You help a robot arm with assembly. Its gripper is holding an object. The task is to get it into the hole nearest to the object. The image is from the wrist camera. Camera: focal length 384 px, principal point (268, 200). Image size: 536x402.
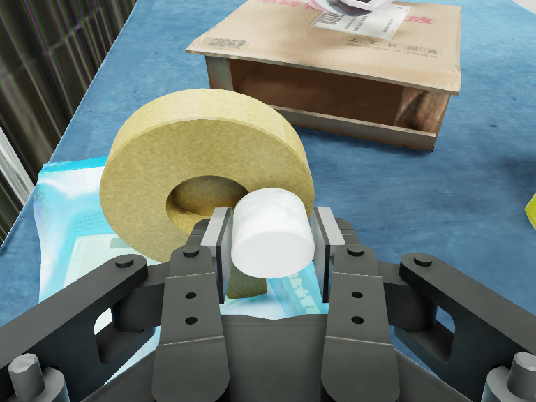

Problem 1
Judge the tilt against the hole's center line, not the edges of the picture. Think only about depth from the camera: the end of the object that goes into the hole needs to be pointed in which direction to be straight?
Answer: Away from the camera

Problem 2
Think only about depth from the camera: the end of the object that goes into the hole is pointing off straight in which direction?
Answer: Toward the camera

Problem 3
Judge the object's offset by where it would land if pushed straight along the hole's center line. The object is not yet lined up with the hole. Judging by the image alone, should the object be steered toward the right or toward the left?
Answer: Toward the left
